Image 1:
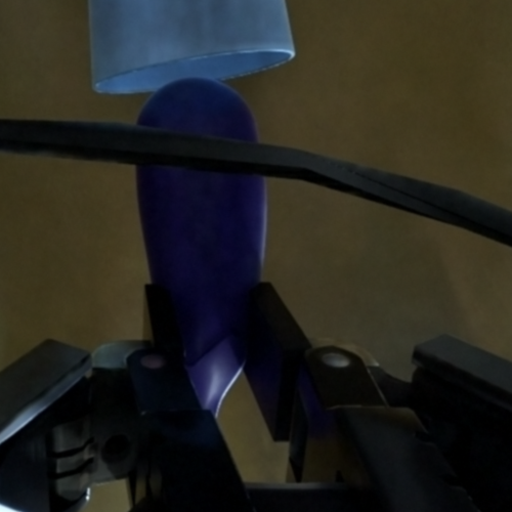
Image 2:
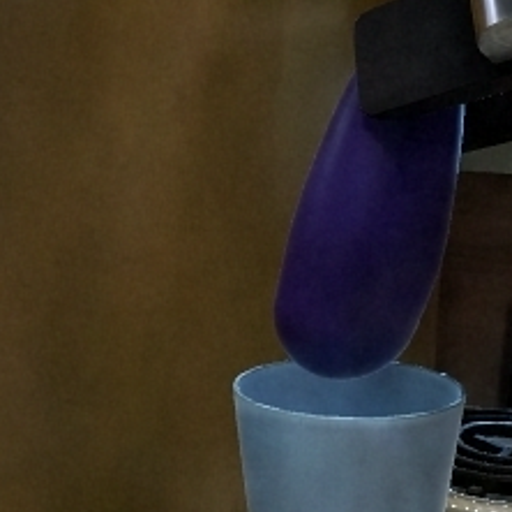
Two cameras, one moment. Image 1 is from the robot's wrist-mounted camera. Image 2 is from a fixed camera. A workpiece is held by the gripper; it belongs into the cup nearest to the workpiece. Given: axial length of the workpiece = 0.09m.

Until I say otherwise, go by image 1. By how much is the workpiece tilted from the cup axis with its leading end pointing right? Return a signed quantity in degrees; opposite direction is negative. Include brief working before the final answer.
Leading end at [188, 79]
50 mm back along its center line: [204, 276]
If it were straight, that would be at [210, 274]
The difference has a component of 5.6 px left
At about 4.0 px/mm, that's 5.6 / 4.0 = 1.4 mm
Its rear end leans asin(1.4 / 50) = 2° that way, so its leading end points right
So: 2

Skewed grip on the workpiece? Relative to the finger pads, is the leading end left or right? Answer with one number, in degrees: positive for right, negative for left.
-4

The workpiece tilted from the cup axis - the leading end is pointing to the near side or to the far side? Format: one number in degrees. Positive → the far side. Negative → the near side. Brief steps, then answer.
If it were straight, the workpiece would be seen about 83° from end-on
It's seen about 71° from end-on
Its rear end leans 83 - 71 = 12° to the near side, so its leading end points to the far side
So: 12

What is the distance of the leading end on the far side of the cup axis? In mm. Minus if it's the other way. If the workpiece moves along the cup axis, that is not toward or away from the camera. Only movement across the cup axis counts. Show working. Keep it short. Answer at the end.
Image 1: leading end at [188, 79], cup at [190, 73]
Image 2: leading end at [327, 375], cup at [350, 383]
Let g be the gap along the axis, d the offset away from image 1's camera, and s the offset to the right in image 1
s ≈ -0.7 mm
In image 1 it looks 1.3 mm out along the axis: 0.99 g + 0.13 d = 1.3
In image 2 it looks -4.8 mm across the axis (right is positive): -0.89 d - 0.45 s = -4.8
Solving: g = 0.6 mm, d = 5.7 mm
So: 5.7
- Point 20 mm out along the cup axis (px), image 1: [200, 156]
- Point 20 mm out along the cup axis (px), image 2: [354, 286]
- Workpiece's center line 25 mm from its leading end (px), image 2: [356, 260]
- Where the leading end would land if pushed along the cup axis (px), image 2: [327, 378]
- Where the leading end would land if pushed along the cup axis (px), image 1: [188, 77]
